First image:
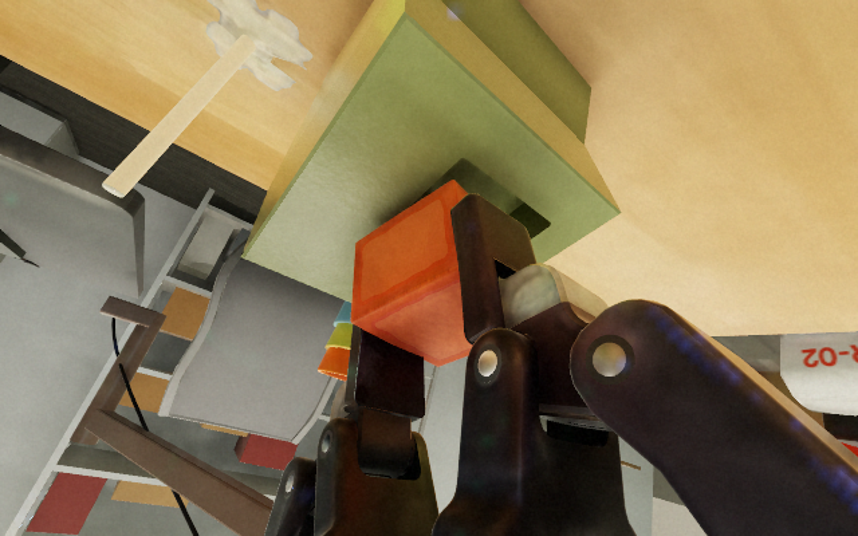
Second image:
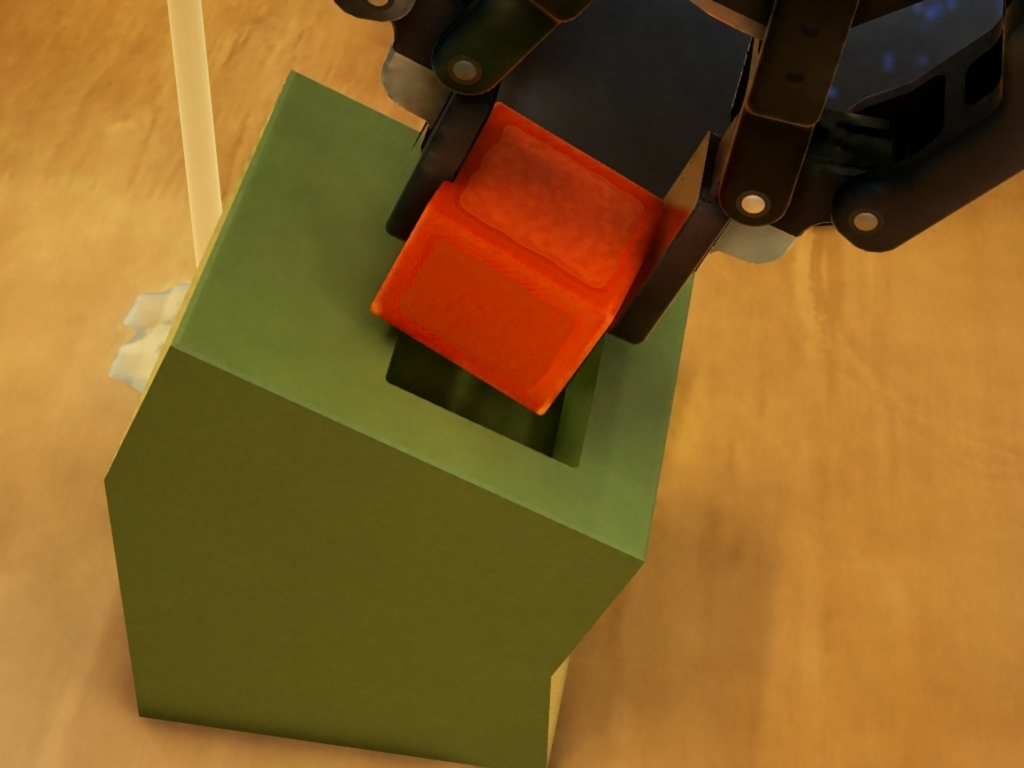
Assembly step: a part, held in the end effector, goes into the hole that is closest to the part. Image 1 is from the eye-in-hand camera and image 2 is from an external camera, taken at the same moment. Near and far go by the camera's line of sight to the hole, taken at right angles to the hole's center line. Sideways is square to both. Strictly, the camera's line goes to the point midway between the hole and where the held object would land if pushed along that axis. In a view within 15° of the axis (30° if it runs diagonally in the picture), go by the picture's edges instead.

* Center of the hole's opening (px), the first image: (464, 231)
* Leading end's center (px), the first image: (441, 244)
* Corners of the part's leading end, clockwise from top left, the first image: (354, 242), (451, 175), (523, 247), (433, 293)
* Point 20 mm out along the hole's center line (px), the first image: (470, 279)
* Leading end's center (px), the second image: (491, 303)
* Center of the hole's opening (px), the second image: (500, 353)
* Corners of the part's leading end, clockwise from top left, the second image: (445, 195), (608, 295), (541, 419), (366, 311)
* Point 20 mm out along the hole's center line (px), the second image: (546, 283)
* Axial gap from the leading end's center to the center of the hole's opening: 5.4 mm
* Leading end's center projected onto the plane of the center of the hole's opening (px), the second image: (480, 321)
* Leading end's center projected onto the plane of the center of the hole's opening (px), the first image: (440, 232)
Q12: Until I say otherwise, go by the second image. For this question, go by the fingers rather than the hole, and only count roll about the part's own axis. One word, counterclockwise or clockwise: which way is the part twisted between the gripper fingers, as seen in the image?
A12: clockwise
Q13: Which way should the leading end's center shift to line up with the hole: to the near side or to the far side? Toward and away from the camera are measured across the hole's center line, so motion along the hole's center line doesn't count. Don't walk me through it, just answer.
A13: Near side
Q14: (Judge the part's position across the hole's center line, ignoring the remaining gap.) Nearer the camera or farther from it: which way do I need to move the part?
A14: Nearer the camera.
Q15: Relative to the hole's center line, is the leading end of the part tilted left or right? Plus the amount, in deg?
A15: 0 degrees
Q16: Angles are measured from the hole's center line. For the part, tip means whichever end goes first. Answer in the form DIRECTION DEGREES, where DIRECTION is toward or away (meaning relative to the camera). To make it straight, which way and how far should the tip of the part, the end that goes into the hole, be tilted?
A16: toward 3
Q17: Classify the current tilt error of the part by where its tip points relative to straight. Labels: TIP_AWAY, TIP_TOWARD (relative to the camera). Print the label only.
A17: TIP_AWAY
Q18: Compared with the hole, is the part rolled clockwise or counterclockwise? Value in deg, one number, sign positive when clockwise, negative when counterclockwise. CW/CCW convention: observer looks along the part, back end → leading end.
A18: +10
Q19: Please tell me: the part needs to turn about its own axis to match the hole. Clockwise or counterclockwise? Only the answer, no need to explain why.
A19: Counterclockwise
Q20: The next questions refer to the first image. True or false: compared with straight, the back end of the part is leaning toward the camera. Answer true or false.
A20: false
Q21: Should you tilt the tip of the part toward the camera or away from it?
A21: away
